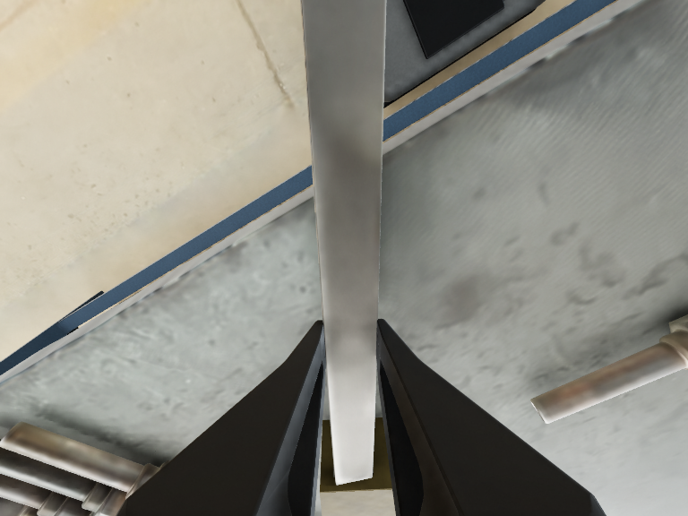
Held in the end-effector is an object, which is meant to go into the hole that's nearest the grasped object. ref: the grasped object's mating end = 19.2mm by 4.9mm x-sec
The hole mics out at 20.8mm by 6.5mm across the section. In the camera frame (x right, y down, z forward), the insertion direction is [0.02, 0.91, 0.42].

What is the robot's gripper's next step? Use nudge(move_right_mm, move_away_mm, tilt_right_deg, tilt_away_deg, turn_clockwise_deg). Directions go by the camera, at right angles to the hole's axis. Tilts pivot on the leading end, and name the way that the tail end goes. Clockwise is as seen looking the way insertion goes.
nudge(-0.1, 3.5, 0, 0, 8)
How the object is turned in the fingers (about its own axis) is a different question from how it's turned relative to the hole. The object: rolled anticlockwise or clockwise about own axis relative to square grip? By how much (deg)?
Anticlockwise, 10.1°
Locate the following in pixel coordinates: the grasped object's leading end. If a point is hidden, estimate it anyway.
[353, 476]
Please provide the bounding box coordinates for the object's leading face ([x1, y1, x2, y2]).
[334, 467, 372, 486]
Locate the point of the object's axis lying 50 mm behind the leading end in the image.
[351, 409]
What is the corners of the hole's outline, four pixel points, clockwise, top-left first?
[333, 463], [372, 461], [373, 475], [333, 477]
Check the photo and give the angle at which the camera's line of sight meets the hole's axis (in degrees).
28.9°
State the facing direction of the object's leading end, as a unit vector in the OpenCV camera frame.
[0.03, 0.91, 0.41]
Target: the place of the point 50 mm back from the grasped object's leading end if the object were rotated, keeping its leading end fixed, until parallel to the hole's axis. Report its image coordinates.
[352, 409]
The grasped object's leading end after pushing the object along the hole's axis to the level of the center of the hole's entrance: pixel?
[353, 476]
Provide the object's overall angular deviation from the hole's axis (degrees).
0.5°
